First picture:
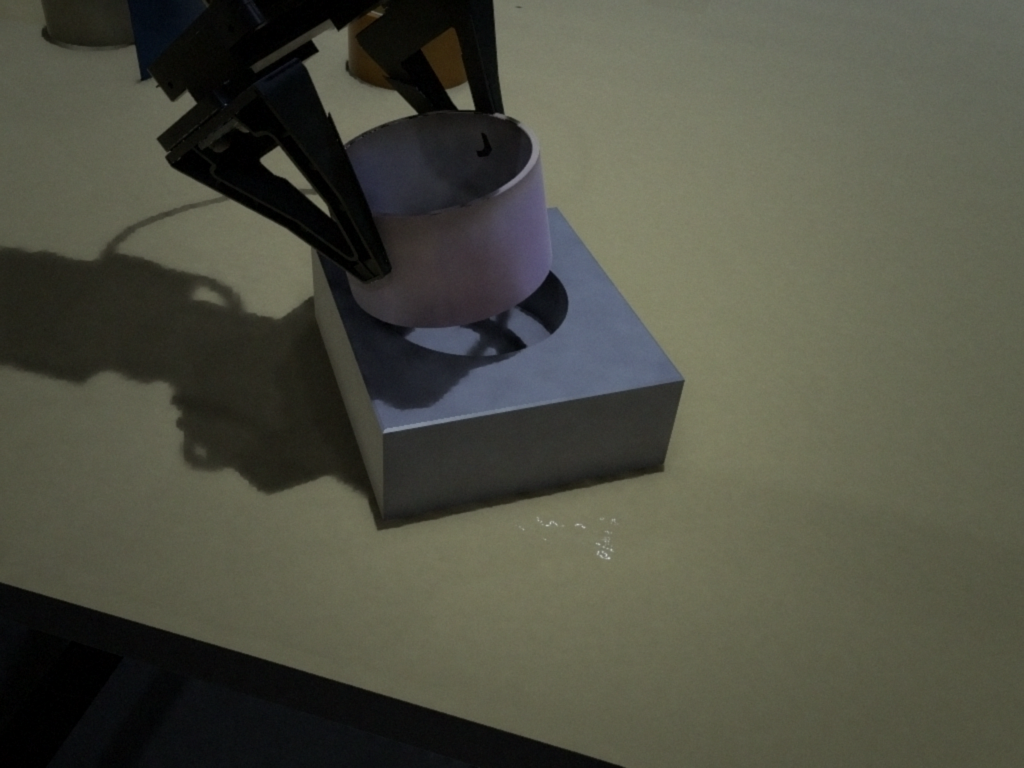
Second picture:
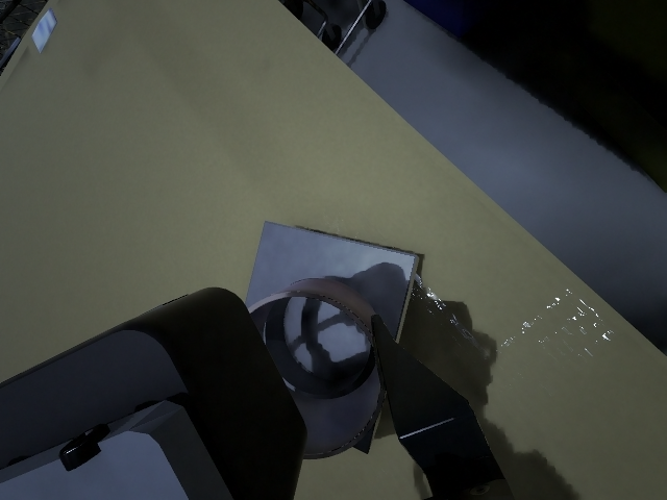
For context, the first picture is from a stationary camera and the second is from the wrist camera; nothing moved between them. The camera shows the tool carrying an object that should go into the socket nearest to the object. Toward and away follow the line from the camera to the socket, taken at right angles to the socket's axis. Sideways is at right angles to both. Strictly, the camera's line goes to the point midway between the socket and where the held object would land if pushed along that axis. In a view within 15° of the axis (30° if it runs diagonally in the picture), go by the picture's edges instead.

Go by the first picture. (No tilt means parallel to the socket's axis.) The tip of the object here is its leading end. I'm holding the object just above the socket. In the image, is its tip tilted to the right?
Yes
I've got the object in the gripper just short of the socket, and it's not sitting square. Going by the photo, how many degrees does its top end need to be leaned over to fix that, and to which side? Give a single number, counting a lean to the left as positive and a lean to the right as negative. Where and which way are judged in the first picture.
-12°
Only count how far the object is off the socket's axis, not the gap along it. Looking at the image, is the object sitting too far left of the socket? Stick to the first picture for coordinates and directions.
Yes
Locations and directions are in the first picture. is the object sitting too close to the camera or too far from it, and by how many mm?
too close to the camera, 7 mm
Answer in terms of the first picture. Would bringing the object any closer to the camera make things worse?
Yes
